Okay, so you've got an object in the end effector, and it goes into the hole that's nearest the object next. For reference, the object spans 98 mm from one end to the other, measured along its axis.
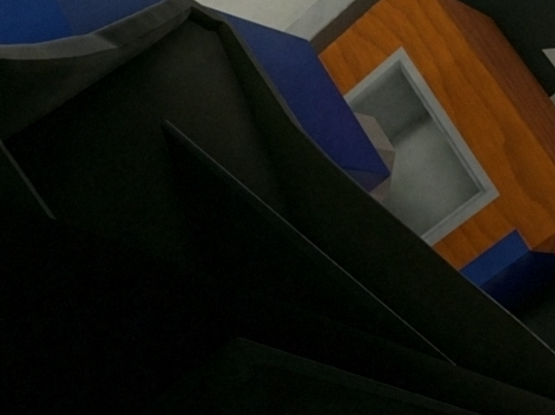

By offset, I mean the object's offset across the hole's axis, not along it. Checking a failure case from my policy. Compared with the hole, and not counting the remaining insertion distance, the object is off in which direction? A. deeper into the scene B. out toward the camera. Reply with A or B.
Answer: B
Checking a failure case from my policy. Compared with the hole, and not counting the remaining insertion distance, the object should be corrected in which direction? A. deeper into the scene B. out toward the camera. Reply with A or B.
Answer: A
